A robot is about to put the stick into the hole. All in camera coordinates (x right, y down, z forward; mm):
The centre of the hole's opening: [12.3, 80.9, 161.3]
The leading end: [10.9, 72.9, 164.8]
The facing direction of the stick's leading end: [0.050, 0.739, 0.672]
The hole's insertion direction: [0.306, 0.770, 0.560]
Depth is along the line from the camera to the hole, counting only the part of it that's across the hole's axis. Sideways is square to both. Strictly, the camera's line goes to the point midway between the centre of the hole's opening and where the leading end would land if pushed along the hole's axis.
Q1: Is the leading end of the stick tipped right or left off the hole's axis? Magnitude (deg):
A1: Left, 11°

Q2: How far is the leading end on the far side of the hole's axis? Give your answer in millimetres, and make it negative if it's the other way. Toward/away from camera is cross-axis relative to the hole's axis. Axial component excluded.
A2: +7

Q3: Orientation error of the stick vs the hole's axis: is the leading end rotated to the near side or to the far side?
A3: Far side
